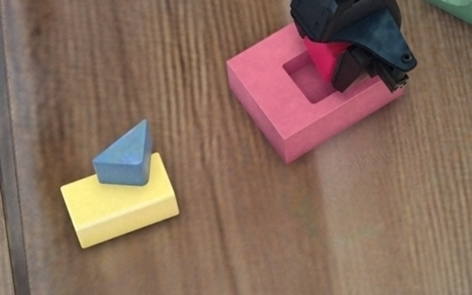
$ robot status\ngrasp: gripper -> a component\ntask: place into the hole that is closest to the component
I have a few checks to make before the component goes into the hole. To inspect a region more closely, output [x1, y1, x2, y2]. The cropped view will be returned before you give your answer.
[250, 0, 450, 200]
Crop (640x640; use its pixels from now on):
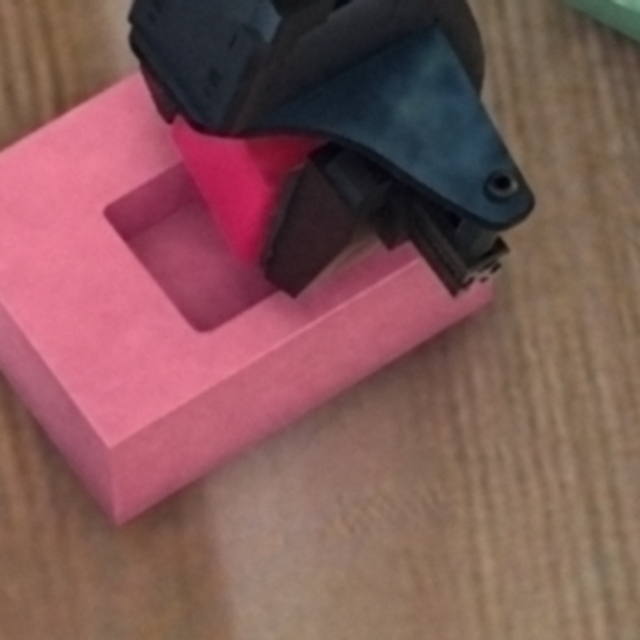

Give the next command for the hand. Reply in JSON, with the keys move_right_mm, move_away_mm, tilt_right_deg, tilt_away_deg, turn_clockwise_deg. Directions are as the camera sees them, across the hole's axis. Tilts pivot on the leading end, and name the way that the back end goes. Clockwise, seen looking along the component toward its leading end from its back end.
{"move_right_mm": -9.7, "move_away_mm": -8.4, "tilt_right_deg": -12, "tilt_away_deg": 2, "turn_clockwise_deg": -7}

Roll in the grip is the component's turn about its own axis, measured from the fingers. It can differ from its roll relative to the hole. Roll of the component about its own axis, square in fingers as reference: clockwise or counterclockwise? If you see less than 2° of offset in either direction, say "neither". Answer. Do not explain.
clockwise
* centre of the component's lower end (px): (277, 173)
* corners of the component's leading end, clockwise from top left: (166, 131), (316, 78), (388, 215), (237, 270)
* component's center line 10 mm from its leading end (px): (288, 148)
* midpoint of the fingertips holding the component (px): (267, 164)
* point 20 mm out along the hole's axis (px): (222, 174)
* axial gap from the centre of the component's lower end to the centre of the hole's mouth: 4 mm
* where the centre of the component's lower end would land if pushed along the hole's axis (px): (277, 185)
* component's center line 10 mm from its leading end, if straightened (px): (276, 146)
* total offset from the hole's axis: 13 mm
